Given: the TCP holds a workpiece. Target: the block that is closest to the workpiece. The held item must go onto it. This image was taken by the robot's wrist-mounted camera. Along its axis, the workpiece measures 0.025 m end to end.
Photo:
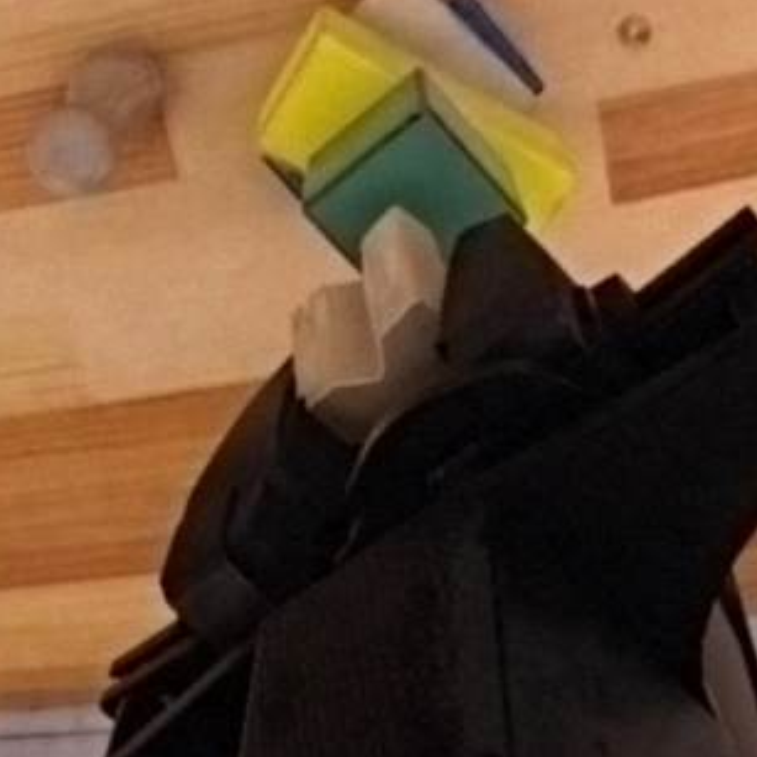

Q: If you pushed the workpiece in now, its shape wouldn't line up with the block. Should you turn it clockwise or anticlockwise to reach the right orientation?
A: Turn it clockwise.

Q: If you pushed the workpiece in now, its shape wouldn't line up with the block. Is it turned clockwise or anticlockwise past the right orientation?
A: It's turned anticlockwise past it.

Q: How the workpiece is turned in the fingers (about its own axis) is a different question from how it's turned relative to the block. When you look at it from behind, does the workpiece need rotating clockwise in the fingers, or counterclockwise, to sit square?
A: clockwise

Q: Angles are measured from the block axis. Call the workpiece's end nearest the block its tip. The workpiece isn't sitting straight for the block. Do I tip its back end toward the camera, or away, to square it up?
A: Toward

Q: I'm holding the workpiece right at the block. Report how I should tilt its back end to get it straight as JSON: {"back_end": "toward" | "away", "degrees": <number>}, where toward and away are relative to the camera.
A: {"back_end": "toward", "degrees": 9.1}

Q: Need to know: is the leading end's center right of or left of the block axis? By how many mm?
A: left, 3.5 mm

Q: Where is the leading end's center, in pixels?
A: (401, 304)

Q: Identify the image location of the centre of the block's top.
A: (415, 217)

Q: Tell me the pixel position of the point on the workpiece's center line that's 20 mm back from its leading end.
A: (420, 384)

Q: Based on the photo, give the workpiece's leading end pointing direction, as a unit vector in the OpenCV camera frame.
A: [-0.10, -0.38, 0.92]

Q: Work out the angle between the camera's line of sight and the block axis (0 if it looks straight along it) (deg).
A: 20.6°

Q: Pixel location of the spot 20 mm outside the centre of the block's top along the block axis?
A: (420, 261)

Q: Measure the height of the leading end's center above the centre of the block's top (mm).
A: 36.7 mm

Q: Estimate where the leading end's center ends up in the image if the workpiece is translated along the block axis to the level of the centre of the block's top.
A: (395, 218)

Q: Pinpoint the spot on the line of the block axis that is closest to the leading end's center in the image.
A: (425, 303)

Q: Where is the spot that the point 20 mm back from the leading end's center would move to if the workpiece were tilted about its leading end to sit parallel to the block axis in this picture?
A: (406, 365)
